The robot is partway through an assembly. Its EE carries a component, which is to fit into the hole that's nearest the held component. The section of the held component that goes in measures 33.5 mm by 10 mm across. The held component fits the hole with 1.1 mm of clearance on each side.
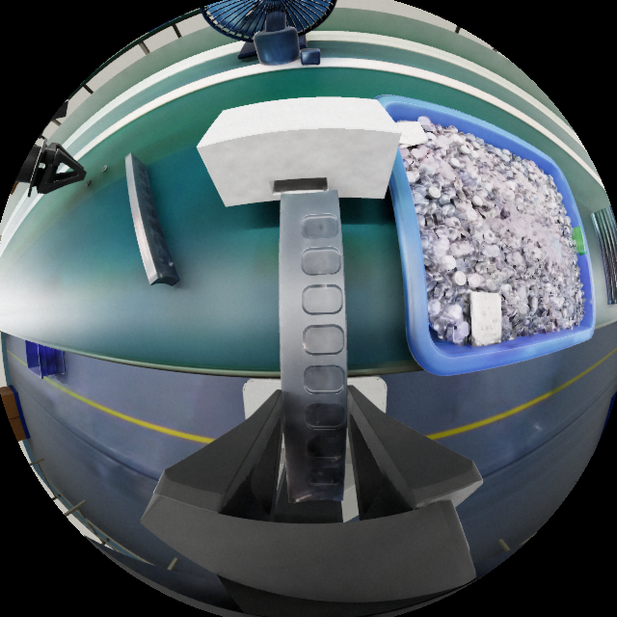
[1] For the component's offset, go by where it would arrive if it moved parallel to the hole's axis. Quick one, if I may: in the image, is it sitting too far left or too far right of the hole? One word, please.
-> right
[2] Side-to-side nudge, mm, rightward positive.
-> -6.4 mm
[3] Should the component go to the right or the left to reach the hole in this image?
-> The left
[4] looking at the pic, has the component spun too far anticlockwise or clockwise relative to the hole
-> anticlockwise
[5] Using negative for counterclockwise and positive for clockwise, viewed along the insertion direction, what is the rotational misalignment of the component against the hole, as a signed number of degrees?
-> -3.6°
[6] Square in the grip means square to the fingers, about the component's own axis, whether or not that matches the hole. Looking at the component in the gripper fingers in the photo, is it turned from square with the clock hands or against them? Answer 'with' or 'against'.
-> against
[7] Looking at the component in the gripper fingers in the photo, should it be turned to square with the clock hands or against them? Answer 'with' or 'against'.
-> with
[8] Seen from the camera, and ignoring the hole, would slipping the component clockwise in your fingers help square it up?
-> Yes
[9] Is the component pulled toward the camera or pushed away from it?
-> pushed
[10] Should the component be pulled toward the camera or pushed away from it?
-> pulled
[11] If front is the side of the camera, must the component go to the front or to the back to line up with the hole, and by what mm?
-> To the front, 1.8 mm.
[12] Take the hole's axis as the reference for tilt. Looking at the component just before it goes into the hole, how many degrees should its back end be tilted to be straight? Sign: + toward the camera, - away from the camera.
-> +12.9°
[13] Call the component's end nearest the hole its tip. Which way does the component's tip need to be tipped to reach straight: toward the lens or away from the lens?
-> Away from the lens, by 12.9°.
